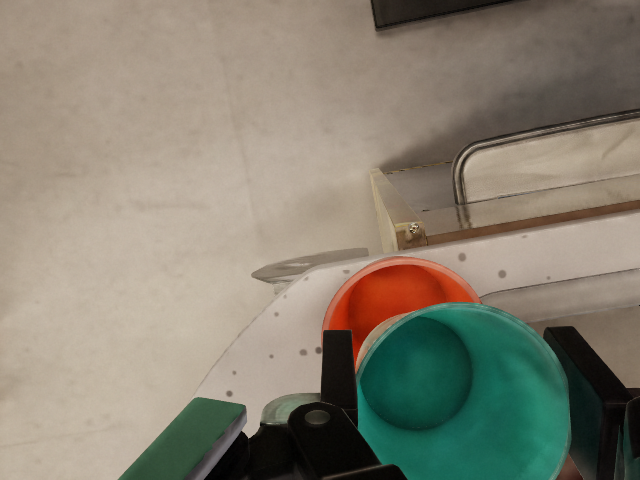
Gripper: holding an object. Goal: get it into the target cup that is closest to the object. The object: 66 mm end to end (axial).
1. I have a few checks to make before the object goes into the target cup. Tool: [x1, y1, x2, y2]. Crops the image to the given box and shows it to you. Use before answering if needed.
[200, 140, 540, 480]
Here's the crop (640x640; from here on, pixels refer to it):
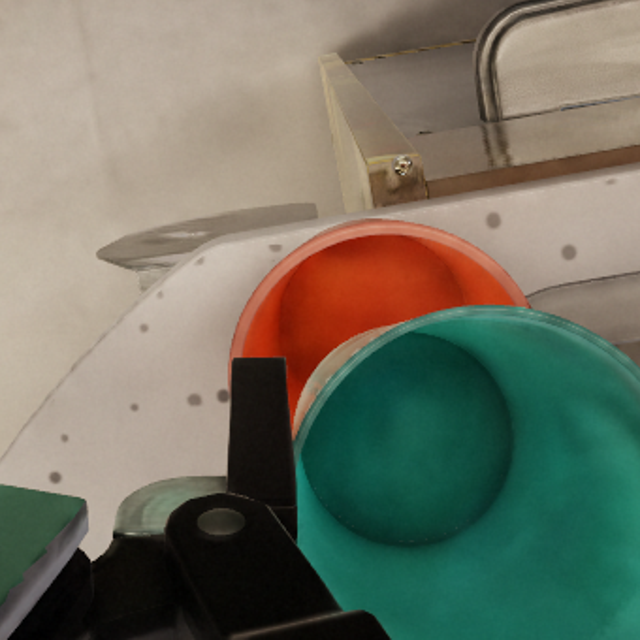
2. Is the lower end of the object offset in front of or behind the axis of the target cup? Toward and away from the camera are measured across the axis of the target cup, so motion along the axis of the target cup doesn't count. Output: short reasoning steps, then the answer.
Leading end at [404, 436], target cup at [387, 379]
Gap along the axis ≈ 24.4 mm
Pushed straight in, it lands at [392, 391]
Its miss has a component of 13.2 px away from the viewer
Scale that way ≈ 5.27 px/mm
Offset = 13.2 / 5.27 = 2.5 mm
Answer: Behind
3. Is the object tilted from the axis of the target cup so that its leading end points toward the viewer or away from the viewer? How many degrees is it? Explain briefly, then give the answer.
Leading end at [404, 436]
50 mm back along its center line: [464, 490]
If it were straight, that would be at [438, 571]
The difference has a component of 68.5 px toward the viewer
At about 7.51 px/mm, that's 68.5 / 7.51 = 9.1 mm
Its back end leans asin(9.1 / 50) = 10° that way, so its leading end points away from the viewer
Answer: 10° away
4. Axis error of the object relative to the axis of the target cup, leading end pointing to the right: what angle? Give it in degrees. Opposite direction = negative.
-7
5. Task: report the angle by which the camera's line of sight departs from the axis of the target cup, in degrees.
18
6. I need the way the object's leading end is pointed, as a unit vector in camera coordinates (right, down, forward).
[-0.02, 0.05, 1.00]
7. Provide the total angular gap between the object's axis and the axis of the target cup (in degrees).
12
